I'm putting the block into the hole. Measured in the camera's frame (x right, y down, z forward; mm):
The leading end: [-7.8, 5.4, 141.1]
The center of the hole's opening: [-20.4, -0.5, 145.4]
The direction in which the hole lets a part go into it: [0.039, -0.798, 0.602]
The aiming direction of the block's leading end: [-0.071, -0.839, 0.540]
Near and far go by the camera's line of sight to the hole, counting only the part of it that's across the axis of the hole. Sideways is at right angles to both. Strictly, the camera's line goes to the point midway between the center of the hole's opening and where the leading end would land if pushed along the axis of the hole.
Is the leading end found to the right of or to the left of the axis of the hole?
right
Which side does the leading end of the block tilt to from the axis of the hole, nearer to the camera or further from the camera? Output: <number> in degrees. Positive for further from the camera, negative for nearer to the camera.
-3
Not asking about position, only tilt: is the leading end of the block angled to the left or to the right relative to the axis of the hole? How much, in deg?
left, 7°
